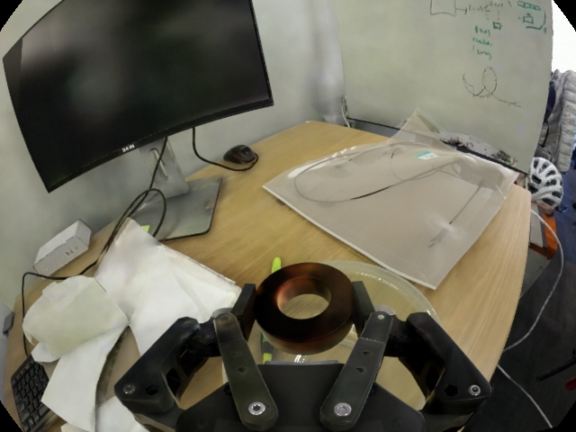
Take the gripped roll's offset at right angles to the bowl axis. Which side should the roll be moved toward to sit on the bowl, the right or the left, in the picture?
right
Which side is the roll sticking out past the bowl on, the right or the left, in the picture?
left
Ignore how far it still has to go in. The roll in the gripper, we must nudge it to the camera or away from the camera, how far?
To the camera, 21.1 mm.
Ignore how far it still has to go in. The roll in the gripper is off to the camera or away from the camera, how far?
Away from the camera, 21.1 mm.
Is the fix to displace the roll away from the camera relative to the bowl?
No
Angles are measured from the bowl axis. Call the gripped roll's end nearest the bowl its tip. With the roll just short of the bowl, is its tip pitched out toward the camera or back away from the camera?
Out toward the camera
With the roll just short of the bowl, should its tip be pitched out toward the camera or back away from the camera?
Back away from the camera
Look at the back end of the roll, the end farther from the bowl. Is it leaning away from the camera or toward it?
Away
